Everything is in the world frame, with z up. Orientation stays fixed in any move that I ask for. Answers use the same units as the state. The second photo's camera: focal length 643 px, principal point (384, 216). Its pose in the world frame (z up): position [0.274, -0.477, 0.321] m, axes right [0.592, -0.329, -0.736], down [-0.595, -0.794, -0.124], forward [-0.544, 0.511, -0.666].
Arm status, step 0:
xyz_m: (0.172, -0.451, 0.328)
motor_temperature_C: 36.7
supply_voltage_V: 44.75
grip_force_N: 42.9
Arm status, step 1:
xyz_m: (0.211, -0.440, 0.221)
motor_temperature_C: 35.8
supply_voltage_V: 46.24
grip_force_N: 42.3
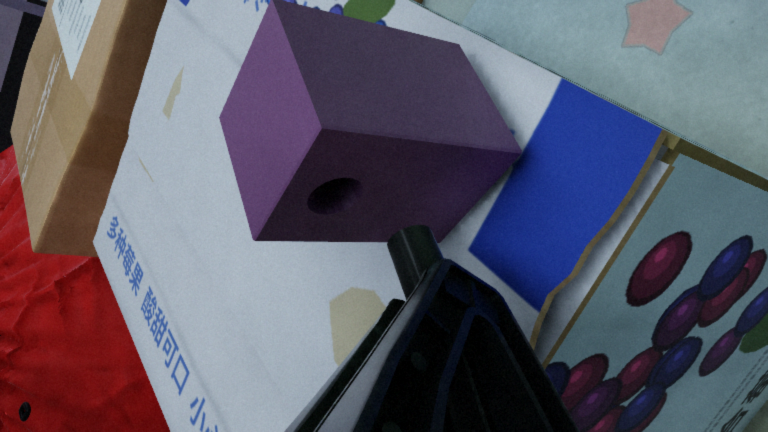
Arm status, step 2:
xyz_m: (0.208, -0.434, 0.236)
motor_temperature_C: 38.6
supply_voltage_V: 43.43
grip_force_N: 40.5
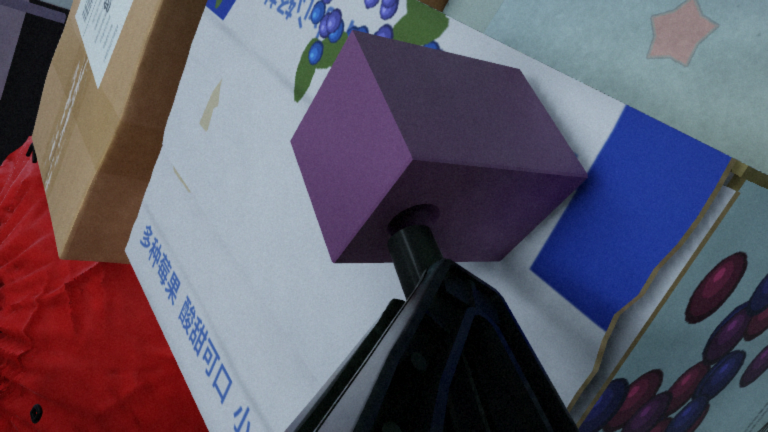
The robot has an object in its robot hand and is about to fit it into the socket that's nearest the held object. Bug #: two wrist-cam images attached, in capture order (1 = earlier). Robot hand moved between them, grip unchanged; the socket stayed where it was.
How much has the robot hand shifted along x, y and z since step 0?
(0.036, 0.017, -0.092)
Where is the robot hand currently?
(0.208, -0.434, 0.236)
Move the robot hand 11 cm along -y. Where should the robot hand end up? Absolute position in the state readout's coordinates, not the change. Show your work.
Now at (0.208, -0.434, 0.236)
Move by (0.000, -0.110, 0.000)
x: 0.208 + 0.000 = 0.208
y: -0.434 - 0.110 = -0.544
z: 0.236 + 0.000 = 0.236
Final answer: (0.208, -0.544, 0.236)
